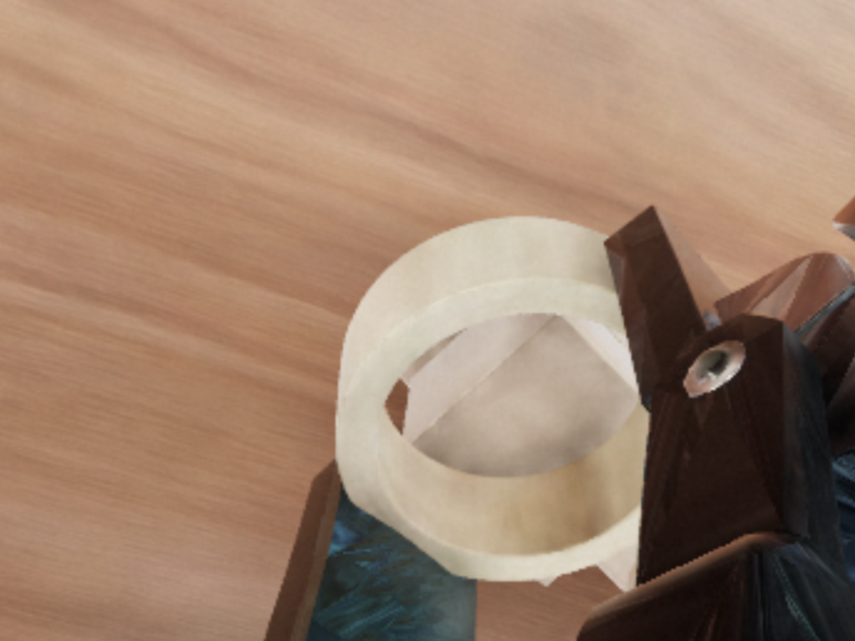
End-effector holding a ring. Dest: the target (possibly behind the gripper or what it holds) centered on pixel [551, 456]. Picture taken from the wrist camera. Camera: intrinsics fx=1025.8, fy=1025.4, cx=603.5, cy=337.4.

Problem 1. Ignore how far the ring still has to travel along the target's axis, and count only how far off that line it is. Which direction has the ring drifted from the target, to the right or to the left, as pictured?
It has drifted to the left.

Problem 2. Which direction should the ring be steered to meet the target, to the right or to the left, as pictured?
It should be steered to the right.

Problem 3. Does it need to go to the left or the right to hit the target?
right

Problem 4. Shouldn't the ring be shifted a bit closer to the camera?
No

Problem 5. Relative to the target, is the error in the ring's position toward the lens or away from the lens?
Toward the lens

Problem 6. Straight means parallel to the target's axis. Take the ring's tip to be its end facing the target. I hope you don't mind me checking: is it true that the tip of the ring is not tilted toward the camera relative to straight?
No

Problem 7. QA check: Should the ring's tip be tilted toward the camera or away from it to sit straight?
The tip should be tilted 14° away from the camera.

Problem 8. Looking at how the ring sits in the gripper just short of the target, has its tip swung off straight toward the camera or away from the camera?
Its tip has swung 14° toward the camera.
